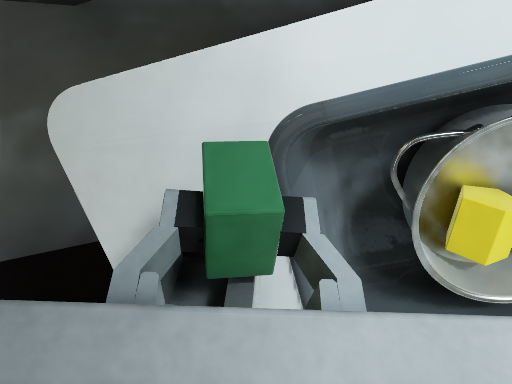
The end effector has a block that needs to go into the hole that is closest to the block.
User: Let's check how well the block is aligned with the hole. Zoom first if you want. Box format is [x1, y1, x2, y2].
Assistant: [70, 110, 300, 340]
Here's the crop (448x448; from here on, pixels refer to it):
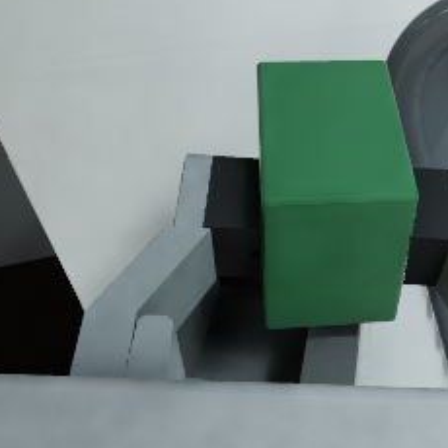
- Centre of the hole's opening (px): (250, 301)
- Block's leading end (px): (323, 252)
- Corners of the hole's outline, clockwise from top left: (210, 229), (323, 238), (298, 388), (164, 375)
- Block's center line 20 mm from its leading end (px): (327, 187)
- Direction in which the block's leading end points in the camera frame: [-0.07, 0.72, 0.69]
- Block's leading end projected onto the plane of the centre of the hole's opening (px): (324, 290)
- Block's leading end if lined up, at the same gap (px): (245, 263)
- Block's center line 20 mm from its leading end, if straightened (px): (321, 186)
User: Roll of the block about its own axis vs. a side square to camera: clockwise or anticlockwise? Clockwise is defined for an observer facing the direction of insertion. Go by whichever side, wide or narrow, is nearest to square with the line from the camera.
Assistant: Anticlockwise
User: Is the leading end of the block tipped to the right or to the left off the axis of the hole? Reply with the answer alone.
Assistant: Left
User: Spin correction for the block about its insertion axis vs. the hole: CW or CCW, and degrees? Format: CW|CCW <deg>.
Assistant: CW 12
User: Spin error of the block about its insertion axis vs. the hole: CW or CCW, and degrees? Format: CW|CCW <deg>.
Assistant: CCW 12
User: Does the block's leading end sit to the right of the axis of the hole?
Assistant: Yes
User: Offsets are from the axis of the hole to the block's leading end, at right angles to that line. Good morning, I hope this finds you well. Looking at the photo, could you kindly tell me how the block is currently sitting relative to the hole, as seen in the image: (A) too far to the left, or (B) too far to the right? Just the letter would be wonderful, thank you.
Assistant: B
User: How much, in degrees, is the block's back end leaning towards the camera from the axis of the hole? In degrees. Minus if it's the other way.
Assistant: 0
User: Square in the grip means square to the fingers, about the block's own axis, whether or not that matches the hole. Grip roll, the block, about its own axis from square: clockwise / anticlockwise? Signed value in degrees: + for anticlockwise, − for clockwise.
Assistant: +6
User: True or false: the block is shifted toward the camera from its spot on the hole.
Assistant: False
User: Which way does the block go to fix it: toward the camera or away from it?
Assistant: Toward the camera, 1 mm.
